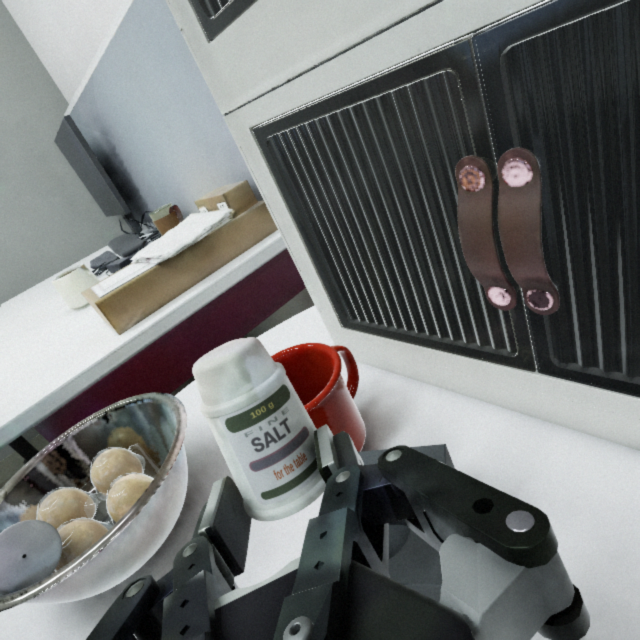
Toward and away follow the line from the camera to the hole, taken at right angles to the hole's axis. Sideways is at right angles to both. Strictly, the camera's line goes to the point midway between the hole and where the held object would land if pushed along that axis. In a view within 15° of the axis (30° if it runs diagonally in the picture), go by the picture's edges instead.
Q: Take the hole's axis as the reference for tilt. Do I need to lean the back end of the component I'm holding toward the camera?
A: Yes.
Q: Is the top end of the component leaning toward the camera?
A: No
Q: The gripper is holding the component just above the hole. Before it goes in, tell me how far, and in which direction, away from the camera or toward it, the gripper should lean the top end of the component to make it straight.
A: 15 degrees, toward the camera
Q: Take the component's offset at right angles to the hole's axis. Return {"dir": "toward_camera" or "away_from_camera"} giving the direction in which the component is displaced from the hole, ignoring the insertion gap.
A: {"dir": "toward_camera"}
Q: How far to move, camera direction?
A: 15.6 mm away from the camera.
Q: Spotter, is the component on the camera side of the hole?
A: Yes
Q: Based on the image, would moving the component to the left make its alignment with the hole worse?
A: Yes
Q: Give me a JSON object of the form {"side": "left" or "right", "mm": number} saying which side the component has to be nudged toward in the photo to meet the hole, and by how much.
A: {"side": "right", "mm": 22.9}
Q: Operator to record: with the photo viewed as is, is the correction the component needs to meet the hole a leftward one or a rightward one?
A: Rightward
